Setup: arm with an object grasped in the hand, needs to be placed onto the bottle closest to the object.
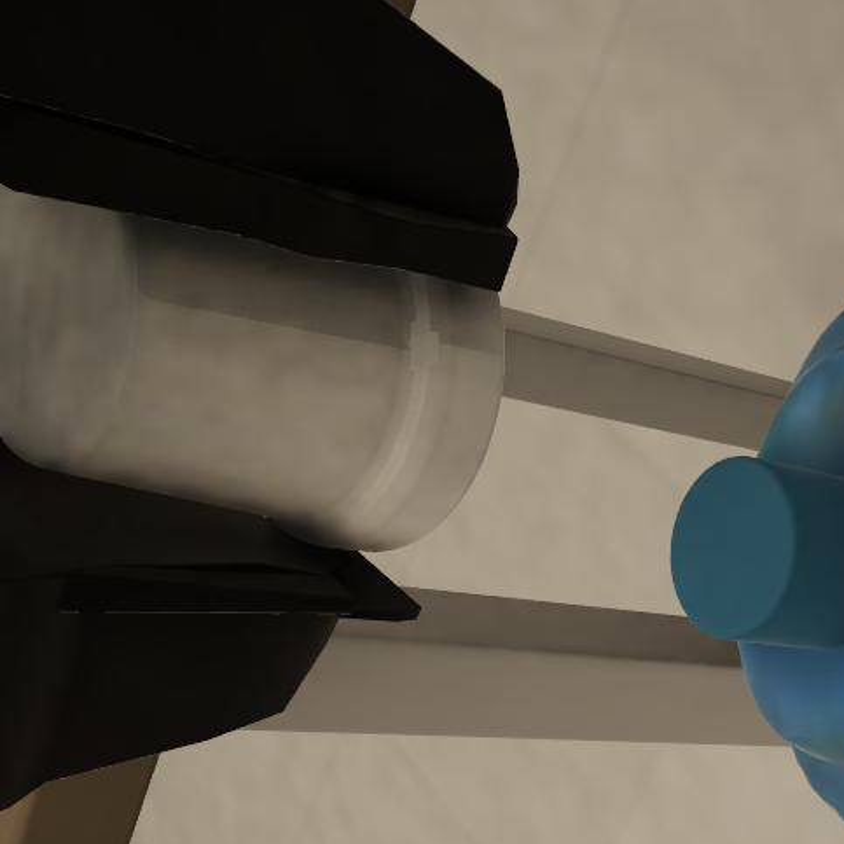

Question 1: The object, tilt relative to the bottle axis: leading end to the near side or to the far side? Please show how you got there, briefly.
Leading end at (387, 370)
20 mm back along its center line: (109, 315)
If it were straight, that would be at (94, 308)
The difference has a component of 14.1 px to the near side
At about 7.34 px/mm, that's 14.1 / 7.34 = 1.9 mm
Its back end leans asin(1.9 / 20) = 5° that way, so its leading end points to the far side
Final answer: far side
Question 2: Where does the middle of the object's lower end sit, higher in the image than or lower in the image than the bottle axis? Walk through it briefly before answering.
Leading end at (387, 370), bottle at (727, 547)
Gap along the axis ≈ 32.9 mm
Pushed straight on, it lands at (734, 445)
Its miss has a component of 101.9 px toward the top of the picture
Scale that way ≈ 12.1 px/mm
Offset = 101.9 / 12.1 = 8.4 mm
Final answer: higher
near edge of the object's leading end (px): (507, 388)
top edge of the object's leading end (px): (409, 184)
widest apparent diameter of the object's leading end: 369 px
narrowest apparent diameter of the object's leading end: 227 px
